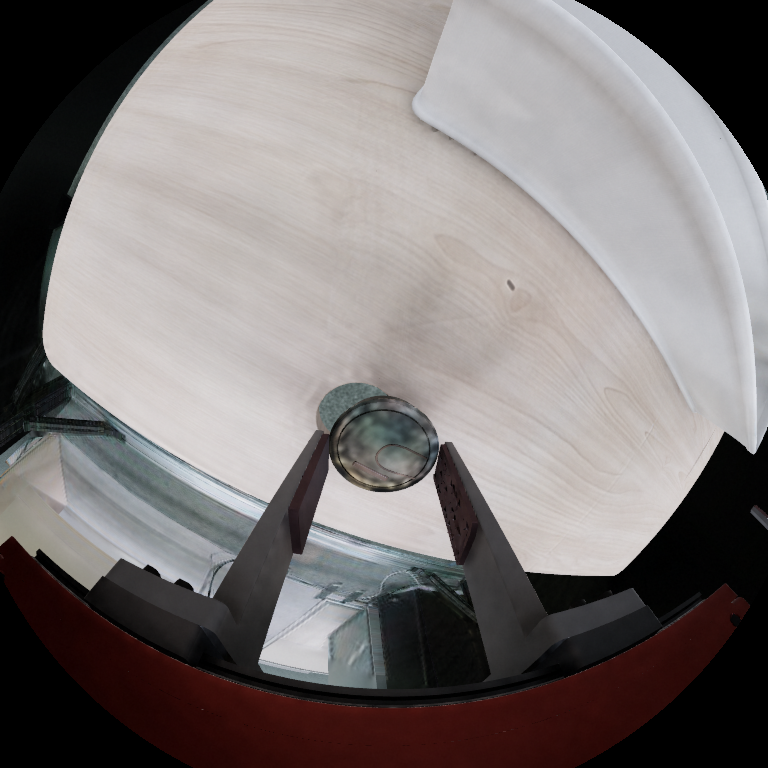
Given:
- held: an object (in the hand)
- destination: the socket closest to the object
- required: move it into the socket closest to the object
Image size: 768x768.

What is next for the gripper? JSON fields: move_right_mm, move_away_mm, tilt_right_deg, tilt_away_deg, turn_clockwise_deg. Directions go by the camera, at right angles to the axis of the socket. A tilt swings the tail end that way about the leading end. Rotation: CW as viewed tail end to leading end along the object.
{"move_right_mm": -12.6, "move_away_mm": 1.8, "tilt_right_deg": 7, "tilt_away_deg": 1, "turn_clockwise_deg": 0}
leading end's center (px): (383, 435)
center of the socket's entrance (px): (356, 421)
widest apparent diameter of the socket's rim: 81 px
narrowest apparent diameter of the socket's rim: 71 px
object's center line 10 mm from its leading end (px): (382, 446)
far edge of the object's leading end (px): (386, 471)
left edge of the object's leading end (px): (339, 438)
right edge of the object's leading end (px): (427, 432)
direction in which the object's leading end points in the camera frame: [0.01, -0.34, 0.94]
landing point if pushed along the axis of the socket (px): (379, 415)
